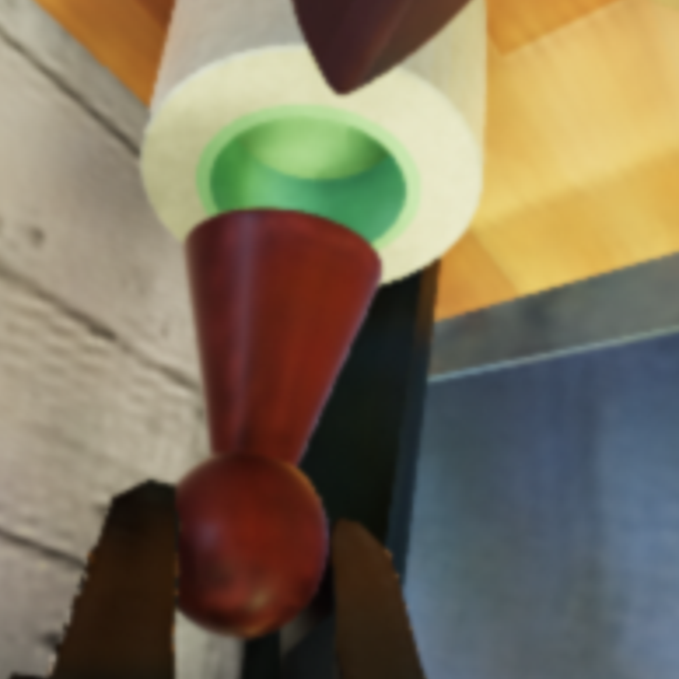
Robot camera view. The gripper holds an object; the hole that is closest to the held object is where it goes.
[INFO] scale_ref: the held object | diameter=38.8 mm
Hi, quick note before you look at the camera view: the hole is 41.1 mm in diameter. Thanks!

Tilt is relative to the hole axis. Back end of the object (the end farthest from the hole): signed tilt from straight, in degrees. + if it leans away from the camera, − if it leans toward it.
9°
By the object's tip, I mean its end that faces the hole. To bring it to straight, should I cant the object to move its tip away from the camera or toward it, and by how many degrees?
Tip away from the camera, 9°
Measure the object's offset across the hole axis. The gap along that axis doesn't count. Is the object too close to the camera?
Yes.
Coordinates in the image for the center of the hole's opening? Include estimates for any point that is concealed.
(306, 194)
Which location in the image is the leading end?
(282, 260)
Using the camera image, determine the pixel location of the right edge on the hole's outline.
(404, 206)
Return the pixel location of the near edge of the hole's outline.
(317, 117)
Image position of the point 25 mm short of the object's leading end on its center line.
(264, 381)
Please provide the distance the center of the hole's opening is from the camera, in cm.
17.5 cm
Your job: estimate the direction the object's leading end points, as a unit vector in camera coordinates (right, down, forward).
[0.14, -0.97, 0.22]
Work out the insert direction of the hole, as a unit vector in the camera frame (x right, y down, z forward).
[0.14, -0.92, 0.37]
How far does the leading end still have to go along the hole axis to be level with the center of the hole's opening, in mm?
21 mm
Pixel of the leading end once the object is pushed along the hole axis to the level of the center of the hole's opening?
(294, 175)
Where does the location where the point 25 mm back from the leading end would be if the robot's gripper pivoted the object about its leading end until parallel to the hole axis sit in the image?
(266, 372)
